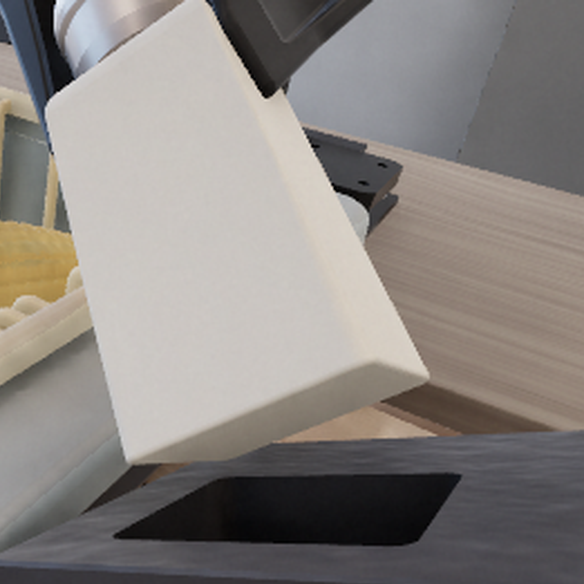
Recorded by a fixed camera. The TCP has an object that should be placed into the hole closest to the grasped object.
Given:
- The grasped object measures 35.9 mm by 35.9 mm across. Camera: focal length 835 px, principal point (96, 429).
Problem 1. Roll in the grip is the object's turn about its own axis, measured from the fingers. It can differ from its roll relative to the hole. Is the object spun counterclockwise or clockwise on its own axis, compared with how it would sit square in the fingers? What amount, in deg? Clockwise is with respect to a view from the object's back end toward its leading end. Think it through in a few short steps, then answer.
Across its leading end, its midline runs from (180, 466) to (410, 376)
Square in the fingers, that would run from (183, 466) to (409, 376)
So it's rolled about 3° counterclockwise
So: Counterclockwise, 3 degrees

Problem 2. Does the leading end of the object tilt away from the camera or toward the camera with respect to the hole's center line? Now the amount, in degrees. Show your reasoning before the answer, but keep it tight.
If it were straight, the object would be seen about 82° from end-on
It's seen about 96° from end-on
Its back end leans 96 - 82 = 14° away from the camera, so its leading end points toward the camera
So: Toward, 14 degrees

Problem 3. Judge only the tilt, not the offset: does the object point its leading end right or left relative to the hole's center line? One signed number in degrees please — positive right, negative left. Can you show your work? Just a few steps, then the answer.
Leading end at (287, 425)
50 mm back along its center line: (174, 119)
If it were straight, that would be at (250, 61)
The difference has a component of 86.3 px left
At about 7.05 px/mm, that's 86.3 / 7.05 = 12.2 mm
Its back end leans asin(12.2 / 50) = 14° that way, so its leading end points right
So: 14

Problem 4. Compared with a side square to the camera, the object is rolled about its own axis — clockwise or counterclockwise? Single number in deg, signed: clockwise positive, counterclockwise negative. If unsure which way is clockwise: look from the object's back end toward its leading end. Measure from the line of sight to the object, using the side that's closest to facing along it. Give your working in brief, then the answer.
Across its leading end, its midline runs from (180, 466) to (410, 376)
Square to the camera, that would run from (169, 466) to (412, 380)
So it's rolled about 18° clockwise
So: 18
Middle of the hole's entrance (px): (294, 504)
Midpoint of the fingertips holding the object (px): (157, 117)
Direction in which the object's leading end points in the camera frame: [0.31, 0.94, -0.17]
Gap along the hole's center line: 11.6 mm
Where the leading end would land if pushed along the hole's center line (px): (295, 504)
